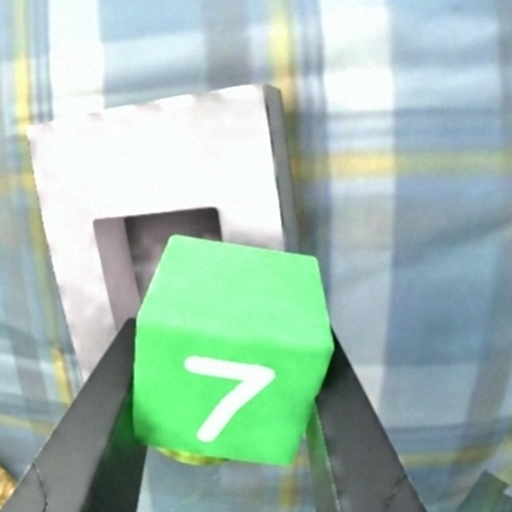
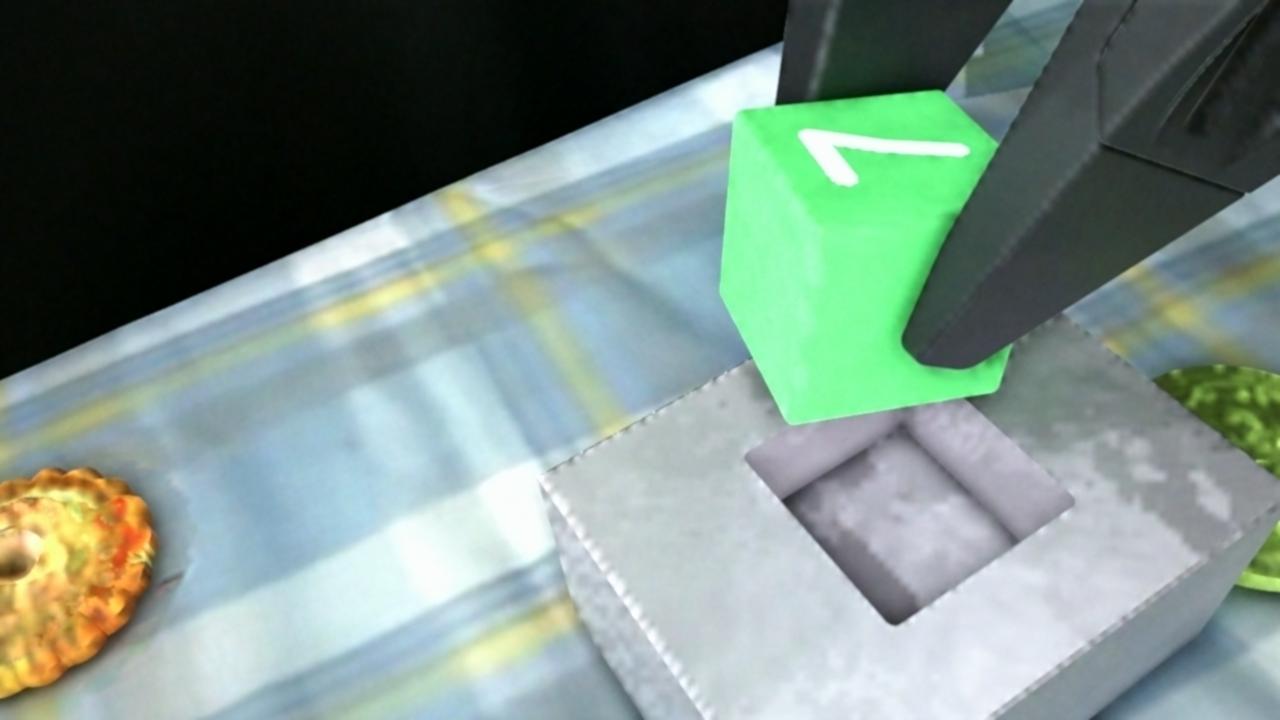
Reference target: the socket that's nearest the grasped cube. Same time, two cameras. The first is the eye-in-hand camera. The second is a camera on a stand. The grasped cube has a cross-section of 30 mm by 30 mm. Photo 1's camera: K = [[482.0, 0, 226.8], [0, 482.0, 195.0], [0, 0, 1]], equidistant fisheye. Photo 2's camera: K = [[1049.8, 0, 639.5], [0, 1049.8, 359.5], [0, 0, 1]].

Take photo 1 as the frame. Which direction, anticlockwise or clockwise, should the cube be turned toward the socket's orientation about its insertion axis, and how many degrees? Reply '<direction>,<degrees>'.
anticlockwise,18
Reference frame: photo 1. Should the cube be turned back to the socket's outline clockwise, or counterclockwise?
counterclockwise
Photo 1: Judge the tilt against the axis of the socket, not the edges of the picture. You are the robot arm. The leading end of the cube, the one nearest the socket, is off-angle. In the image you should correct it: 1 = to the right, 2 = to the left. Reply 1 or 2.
1
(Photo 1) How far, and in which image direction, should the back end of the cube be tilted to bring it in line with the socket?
7° to the left
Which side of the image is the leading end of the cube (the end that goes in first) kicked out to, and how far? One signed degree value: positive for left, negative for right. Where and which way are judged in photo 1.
7°
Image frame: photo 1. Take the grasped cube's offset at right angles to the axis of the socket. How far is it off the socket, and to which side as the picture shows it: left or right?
19 mm to the right
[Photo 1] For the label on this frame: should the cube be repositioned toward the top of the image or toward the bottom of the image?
Top
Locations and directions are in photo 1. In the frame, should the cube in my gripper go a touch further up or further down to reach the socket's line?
up
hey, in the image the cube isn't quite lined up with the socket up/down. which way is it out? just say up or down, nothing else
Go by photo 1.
down
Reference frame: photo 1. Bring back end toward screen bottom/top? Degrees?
Toward screen top, 9°
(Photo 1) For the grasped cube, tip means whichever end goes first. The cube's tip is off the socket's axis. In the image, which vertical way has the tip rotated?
Up
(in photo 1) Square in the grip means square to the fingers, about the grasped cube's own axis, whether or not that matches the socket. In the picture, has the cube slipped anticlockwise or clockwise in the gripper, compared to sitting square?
clockwise
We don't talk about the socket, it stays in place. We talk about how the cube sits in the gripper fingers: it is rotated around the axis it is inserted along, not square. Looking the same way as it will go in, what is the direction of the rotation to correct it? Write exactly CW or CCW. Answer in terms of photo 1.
CCW
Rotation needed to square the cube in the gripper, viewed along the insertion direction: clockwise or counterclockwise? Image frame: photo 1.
Counterclockwise
